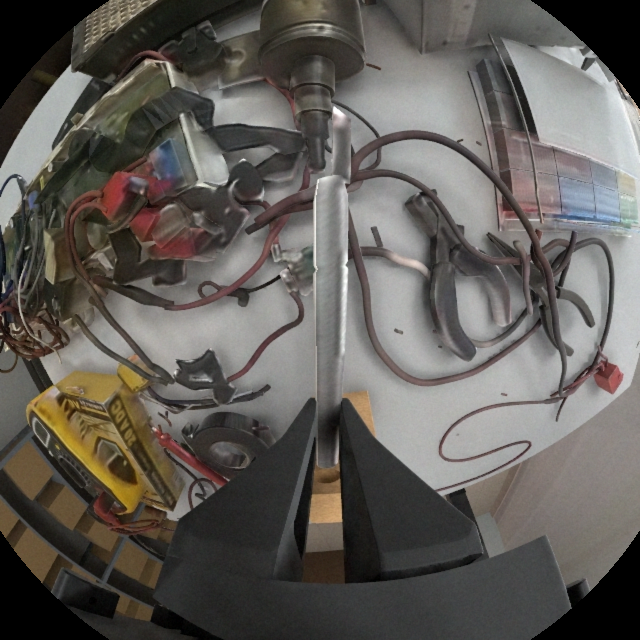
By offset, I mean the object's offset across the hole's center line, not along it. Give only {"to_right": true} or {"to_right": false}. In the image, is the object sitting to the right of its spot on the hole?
{"to_right": true}

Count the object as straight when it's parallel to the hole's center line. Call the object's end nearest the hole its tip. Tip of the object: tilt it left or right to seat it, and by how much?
Right by 7°

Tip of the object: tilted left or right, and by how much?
Left by 7°

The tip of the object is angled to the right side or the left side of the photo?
It is angled to the left side.

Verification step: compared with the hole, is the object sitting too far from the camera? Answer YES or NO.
YES

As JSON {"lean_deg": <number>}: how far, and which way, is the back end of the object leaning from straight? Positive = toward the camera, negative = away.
{"lean_deg": 7}
